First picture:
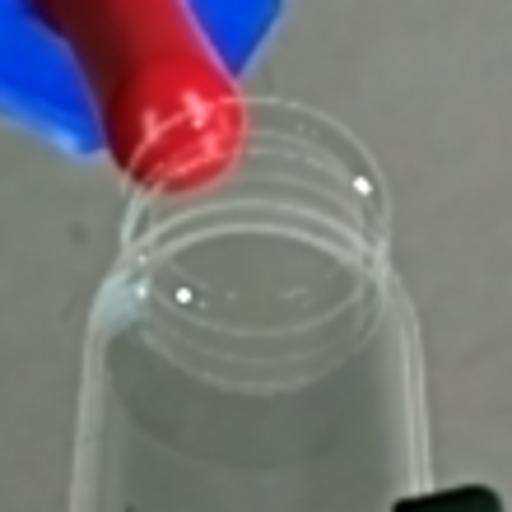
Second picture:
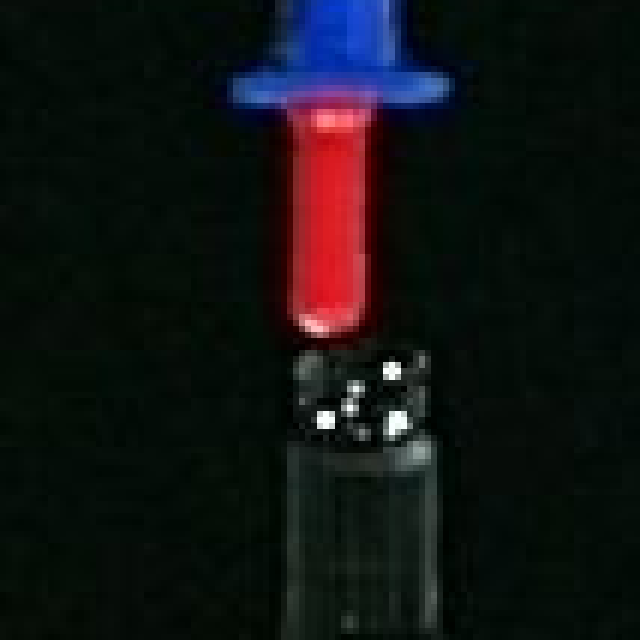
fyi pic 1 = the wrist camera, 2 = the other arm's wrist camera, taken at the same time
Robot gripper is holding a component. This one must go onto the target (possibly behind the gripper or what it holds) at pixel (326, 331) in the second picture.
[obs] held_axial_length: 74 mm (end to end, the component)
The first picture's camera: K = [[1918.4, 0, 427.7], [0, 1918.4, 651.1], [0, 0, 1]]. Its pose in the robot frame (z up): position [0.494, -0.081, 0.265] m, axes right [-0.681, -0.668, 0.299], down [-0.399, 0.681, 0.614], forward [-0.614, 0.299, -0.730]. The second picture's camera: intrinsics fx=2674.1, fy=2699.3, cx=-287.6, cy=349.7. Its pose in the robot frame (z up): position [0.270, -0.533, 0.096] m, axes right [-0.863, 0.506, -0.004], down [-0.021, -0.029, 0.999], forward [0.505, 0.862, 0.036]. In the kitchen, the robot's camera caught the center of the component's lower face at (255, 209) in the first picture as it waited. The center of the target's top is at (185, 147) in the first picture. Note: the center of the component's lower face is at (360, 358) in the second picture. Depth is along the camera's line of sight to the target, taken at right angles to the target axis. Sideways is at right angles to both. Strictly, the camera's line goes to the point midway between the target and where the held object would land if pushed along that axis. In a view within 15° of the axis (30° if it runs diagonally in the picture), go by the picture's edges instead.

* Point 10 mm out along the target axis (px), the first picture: (209, 198)
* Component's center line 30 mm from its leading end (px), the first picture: (253, 442)
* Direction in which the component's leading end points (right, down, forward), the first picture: [-0.05, -0.75, 0.66]
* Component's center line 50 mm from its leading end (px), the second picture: (361, 609)
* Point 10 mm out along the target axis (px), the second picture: (326, 385)
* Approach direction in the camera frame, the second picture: [0.00, -1.00, -0.04]
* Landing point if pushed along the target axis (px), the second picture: (360, 332)
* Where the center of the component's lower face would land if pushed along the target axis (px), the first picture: (243, 185)
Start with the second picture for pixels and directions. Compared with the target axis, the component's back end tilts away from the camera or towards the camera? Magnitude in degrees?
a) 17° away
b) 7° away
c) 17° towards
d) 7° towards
a
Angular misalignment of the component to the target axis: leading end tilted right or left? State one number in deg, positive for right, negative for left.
-1
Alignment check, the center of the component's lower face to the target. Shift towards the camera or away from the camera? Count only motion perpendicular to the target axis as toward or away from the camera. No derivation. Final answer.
Away
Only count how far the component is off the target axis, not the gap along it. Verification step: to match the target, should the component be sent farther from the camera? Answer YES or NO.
YES
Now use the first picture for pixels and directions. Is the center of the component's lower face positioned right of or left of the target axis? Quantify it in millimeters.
Right, 3.0 mm
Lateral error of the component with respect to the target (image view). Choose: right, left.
Right
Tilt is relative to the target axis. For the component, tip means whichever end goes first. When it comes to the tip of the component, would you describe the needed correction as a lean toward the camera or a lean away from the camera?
Away
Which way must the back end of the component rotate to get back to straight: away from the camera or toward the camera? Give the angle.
Toward the camera, 3°
